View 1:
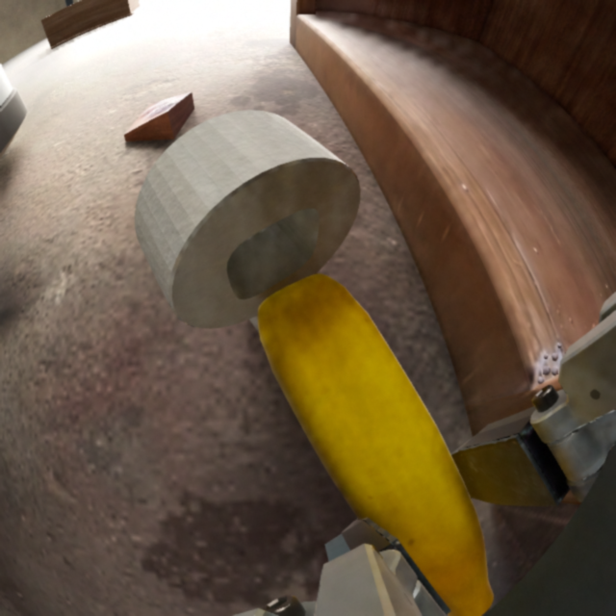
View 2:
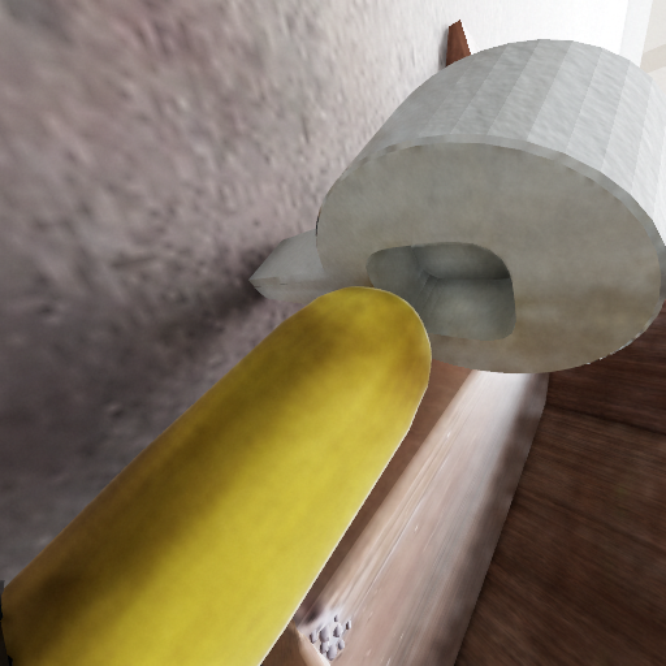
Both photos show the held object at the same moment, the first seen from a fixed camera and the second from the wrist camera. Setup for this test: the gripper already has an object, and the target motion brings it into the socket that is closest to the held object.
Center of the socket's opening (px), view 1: [276, 257]
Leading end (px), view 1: [289, 294]
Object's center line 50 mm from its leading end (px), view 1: [371, 437]
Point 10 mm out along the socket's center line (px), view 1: [295, 281]
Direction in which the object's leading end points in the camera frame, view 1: [-0.49, -0.85, 0.21]
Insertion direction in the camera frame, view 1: [-0.60, -0.75, 0.28]
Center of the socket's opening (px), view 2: [434, 298]
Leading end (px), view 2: [387, 320]
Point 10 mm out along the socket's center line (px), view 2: [417, 331]
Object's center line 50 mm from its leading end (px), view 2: [231, 506]
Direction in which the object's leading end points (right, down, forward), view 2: [0.64, -0.70, 0.31]
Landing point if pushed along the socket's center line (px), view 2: [403, 292]
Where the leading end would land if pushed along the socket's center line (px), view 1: [272, 273]
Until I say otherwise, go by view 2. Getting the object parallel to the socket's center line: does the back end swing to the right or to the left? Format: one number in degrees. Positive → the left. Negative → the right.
-9.5
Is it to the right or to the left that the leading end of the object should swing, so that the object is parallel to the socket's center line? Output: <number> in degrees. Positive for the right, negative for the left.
-9.5
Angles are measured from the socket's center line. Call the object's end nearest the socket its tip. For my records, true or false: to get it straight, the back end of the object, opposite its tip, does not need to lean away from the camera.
False
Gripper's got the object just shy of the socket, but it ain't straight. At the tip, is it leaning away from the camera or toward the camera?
Away
